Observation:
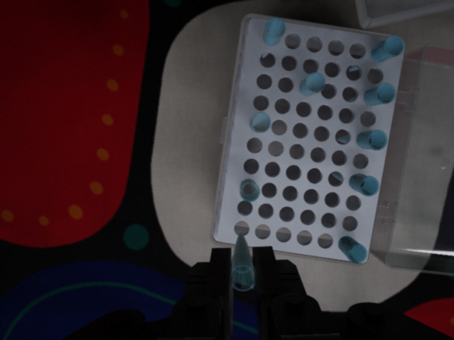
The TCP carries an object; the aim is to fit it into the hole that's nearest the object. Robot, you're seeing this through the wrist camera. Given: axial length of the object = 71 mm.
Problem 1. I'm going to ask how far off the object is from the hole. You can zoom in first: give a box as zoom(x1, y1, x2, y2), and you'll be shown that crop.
zoom(180, 180, 280, 280)
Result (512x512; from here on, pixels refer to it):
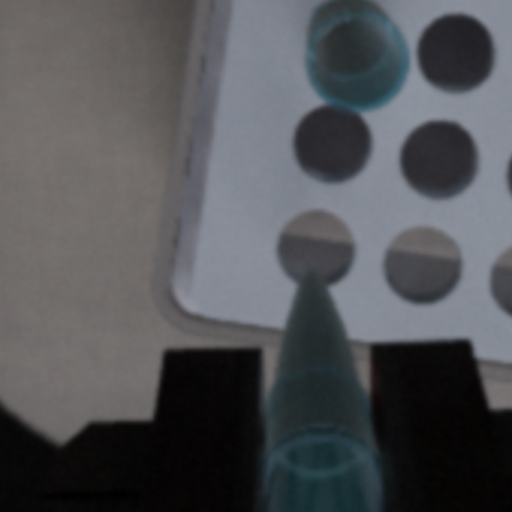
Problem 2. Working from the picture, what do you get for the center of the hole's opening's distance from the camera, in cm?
22.2 cm
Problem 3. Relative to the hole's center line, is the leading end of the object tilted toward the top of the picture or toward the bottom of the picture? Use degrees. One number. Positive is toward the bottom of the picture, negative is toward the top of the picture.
1.0
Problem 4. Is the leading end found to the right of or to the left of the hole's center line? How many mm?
0.6 mm left
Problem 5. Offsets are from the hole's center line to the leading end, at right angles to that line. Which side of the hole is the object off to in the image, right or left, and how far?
Left, 0.6 mm
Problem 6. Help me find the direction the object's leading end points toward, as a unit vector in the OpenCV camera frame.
[0.02, -0.06, 1.00]
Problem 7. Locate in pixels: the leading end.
(311, 275)
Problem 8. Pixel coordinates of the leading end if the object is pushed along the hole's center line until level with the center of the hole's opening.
(310, 266)
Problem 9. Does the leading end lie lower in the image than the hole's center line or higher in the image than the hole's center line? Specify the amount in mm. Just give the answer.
1.8 mm lower
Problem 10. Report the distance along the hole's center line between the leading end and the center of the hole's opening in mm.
Can't tell exactly when looking along the axis: probably 0 to 7 mm. A side view would settle it.
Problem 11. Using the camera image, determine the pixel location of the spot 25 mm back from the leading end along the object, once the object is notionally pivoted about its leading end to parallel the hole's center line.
(318, 341)
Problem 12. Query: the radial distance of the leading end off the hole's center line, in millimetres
1.9
